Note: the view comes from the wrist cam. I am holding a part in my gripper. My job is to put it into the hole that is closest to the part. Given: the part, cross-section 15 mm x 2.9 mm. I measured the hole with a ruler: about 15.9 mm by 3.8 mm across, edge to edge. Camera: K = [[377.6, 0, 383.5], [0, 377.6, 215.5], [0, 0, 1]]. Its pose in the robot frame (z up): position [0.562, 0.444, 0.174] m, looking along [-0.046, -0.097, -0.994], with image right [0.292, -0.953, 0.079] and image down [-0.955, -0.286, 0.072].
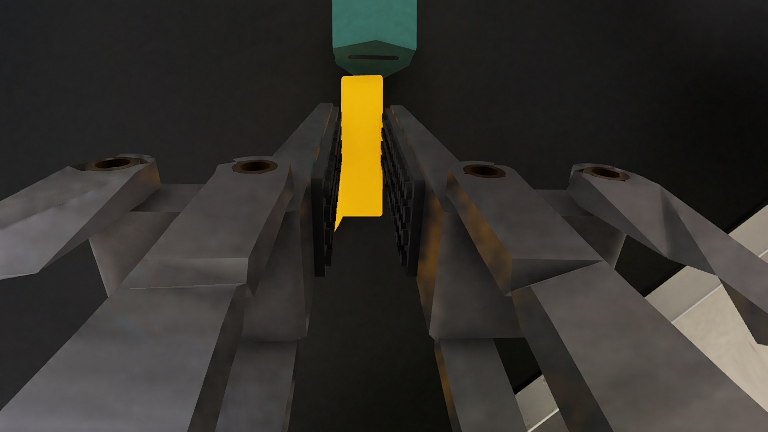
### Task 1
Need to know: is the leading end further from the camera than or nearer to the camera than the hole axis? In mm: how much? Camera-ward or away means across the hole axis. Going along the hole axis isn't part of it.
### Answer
Further, 7 mm
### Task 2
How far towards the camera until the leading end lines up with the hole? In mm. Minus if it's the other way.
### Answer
7
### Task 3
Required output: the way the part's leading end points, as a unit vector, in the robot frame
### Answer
[0.95, 0.28, -0.13]
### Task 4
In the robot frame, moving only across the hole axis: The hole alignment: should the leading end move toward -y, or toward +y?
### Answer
-y
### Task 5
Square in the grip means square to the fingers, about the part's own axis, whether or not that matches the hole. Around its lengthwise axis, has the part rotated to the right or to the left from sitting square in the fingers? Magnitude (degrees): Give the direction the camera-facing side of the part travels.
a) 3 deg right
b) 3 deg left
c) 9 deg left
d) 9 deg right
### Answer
c
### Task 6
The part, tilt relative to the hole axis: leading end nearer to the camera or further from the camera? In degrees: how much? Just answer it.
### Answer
Further, 8 deg
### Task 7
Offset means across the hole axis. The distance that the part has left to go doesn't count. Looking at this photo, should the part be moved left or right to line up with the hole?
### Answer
It should be moved right.
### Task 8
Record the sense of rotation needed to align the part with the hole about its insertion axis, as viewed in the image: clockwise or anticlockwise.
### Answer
clockwise
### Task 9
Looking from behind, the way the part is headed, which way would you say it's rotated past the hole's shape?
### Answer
Counterclockwise.
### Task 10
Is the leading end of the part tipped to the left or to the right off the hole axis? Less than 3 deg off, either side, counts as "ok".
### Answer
ok
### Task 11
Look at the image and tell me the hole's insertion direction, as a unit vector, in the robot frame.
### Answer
[0.96, 0.29, 0.00]
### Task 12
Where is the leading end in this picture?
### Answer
(362, 76)
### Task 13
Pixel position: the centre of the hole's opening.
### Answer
(373, 57)
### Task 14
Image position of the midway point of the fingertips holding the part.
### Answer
(361, 137)
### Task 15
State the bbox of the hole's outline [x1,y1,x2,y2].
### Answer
[350, 55, 396, 59]
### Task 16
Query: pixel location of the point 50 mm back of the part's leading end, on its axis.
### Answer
(360, 213)
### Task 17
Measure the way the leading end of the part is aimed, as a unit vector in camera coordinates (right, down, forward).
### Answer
[0.00, -1.00, 0.06]
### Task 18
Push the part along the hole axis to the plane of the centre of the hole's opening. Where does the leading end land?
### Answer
(361, 63)
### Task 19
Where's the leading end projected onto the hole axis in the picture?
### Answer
(373, 70)
